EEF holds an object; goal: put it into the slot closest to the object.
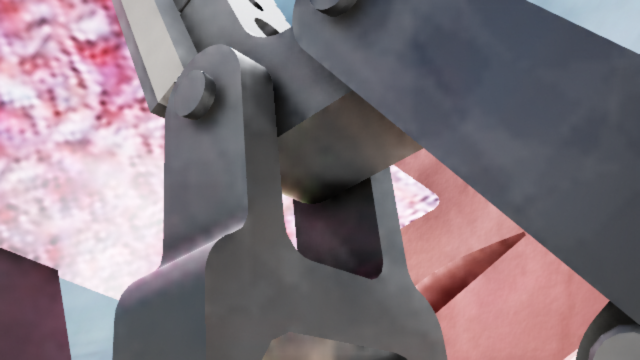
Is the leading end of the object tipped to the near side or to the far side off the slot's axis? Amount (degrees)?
10° to the near side

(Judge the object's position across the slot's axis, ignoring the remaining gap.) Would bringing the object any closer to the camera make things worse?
No

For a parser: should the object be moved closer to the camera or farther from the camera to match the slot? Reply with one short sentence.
It should be moved closer to the camera.

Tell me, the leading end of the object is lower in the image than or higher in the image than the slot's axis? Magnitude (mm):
1.6 mm higher

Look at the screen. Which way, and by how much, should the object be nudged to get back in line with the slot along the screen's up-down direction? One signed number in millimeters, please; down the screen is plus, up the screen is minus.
+1.6 mm

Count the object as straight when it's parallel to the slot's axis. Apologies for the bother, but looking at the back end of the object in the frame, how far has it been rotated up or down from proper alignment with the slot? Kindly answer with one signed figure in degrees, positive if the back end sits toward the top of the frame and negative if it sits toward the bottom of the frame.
+9°

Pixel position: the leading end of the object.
[351, 275]

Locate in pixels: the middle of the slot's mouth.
[420, 303]

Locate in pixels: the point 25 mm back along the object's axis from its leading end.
[264, 230]

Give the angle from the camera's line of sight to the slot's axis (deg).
36

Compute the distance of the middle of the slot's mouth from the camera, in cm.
15.8 cm

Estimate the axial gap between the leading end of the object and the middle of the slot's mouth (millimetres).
16.6

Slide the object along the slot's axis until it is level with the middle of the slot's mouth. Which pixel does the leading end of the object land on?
[396, 289]

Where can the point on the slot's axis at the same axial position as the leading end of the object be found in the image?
[375, 290]

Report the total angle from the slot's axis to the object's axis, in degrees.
13

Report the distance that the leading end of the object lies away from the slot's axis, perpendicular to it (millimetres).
7.9
